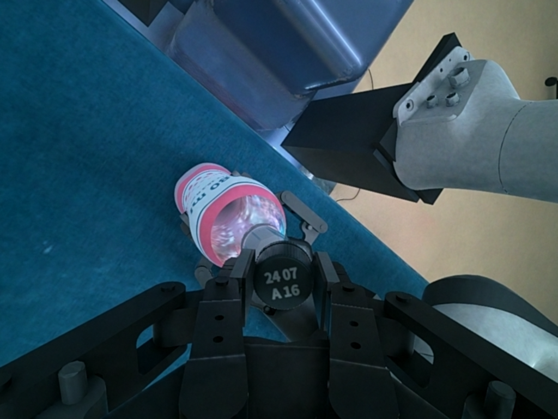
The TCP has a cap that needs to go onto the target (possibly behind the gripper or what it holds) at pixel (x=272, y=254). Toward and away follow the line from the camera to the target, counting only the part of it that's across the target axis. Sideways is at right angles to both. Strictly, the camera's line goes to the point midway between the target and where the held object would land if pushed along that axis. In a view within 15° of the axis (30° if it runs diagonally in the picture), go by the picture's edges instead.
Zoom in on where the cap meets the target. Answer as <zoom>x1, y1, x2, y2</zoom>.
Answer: <zoom>220, 200, 330, 310</zoom>
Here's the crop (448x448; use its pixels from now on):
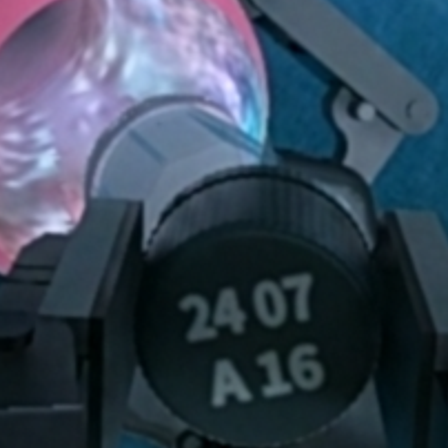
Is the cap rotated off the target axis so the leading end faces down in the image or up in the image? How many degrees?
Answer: 19° up
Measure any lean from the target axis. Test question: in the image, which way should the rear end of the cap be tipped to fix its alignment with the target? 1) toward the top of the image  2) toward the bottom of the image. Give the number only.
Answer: 1
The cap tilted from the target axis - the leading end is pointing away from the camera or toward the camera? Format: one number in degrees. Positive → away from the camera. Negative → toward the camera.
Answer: 18
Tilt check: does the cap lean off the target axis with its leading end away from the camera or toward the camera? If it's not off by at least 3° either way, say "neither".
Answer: away
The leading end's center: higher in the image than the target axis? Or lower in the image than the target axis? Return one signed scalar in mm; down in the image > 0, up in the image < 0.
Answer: 0.9
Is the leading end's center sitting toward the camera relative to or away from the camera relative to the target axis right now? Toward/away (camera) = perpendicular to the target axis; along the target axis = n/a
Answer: away
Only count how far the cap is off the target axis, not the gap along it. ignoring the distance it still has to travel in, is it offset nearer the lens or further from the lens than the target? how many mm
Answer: further from the lens, 5.8 mm
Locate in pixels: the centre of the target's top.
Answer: [213, 222]
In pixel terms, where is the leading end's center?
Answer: [257, 272]
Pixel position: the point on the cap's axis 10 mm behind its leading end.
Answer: [257, 307]
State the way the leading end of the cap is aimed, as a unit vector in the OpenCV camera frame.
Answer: [0.02, -0.25, 0.97]
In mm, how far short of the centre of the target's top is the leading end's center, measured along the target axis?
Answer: 7.3 mm
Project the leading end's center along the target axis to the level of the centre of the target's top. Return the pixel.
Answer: [234, 251]
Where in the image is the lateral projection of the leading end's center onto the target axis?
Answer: [235, 242]
